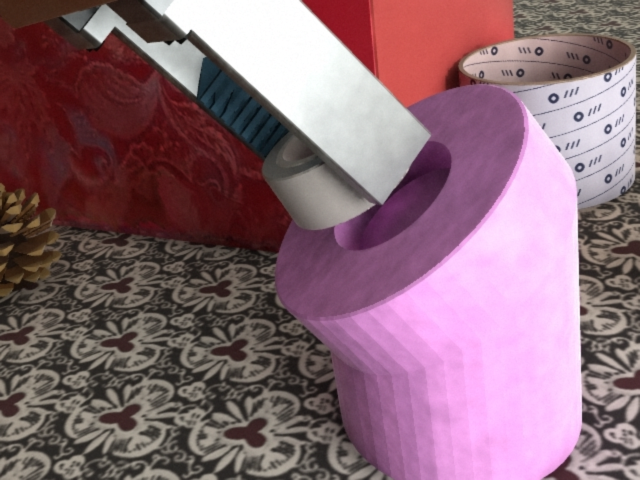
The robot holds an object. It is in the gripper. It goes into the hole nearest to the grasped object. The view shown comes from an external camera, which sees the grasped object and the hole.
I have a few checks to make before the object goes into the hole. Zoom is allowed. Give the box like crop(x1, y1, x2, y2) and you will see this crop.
crop(260, 30, 550, 320)
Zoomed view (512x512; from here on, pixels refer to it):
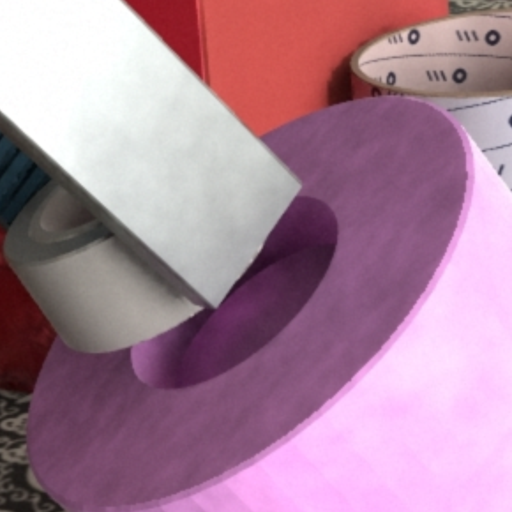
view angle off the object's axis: 67°
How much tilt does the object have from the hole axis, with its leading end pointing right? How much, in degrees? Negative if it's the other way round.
-9
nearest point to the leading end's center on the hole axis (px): (215, 272)
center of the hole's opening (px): (231, 290)
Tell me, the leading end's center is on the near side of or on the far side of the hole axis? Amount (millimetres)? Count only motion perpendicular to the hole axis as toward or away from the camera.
far side, 11.5 mm
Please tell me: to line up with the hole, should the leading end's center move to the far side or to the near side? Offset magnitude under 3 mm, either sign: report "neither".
near side
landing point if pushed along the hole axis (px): (180, 291)
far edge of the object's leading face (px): (135, 241)
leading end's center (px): (164, 275)
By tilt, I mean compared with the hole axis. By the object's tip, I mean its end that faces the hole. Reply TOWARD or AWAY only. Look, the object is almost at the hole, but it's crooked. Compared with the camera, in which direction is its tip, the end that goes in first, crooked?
TOWARD
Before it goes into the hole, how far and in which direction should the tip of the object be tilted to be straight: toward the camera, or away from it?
3° away from the camera
